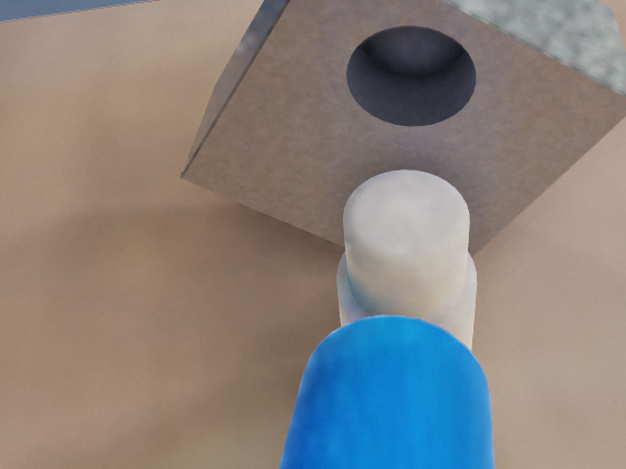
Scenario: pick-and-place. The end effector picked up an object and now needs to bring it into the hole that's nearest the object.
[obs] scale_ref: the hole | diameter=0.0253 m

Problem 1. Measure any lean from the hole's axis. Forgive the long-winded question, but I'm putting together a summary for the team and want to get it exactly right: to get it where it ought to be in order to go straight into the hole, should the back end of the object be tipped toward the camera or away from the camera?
Away
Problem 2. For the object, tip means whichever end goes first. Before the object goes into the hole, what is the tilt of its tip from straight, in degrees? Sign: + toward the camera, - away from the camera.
-20°
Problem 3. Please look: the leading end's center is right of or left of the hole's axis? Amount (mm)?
right, 0.4 mm
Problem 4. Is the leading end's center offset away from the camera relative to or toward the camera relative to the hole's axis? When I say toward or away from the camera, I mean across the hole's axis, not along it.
away
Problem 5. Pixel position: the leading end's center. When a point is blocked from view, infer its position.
[395, 395]
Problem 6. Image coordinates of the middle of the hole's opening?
[410, 78]
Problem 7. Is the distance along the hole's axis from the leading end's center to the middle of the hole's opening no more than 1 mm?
no
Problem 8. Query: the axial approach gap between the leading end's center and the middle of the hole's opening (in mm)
62.8 mm
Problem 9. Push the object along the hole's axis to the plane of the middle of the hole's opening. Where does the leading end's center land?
[412, 86]
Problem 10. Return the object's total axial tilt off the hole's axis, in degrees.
21 deg
